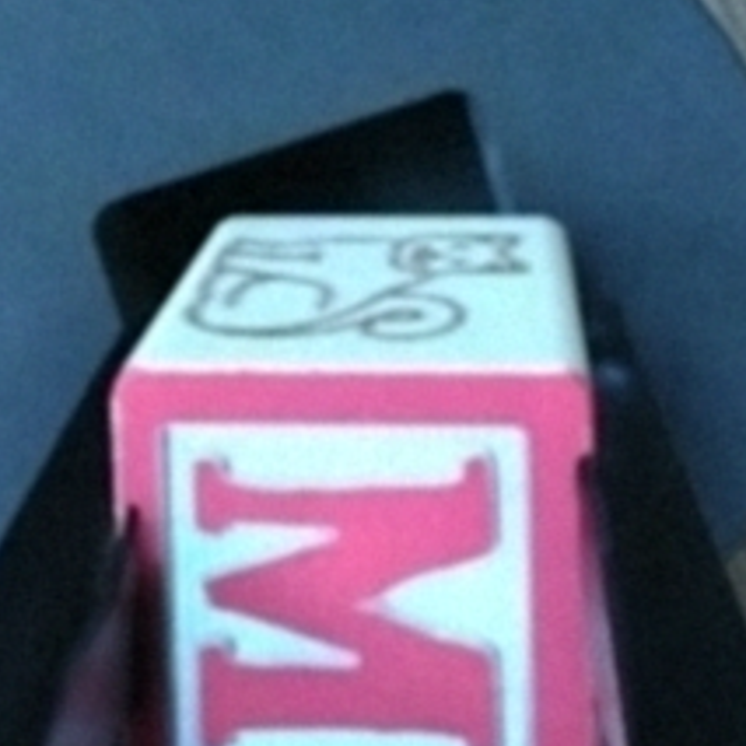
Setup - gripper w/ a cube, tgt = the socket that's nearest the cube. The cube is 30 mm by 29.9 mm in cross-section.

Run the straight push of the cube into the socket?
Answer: Not yet. Tilt the cube's back end 10° to the right and 3° away from the viewer, pivoting on its leading end. Roll it 16° anticlockwise, as seen from its back end. Shift the cube 3 mm to the left and 4 mm toward the viewer. Then push it straight in.

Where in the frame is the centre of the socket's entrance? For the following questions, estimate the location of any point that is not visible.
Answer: [341, 331]

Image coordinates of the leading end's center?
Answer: [392, 389]

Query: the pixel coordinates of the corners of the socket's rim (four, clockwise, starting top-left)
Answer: [82, 210], [475, 80], [586, 446], [209, 580]

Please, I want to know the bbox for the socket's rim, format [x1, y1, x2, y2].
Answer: [82, 80, 586, 580]

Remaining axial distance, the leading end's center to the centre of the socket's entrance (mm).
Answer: 5 mm

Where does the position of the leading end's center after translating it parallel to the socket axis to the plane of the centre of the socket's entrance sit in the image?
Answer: [387, 363]

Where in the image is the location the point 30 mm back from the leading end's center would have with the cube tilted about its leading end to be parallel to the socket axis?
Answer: [438, 609]
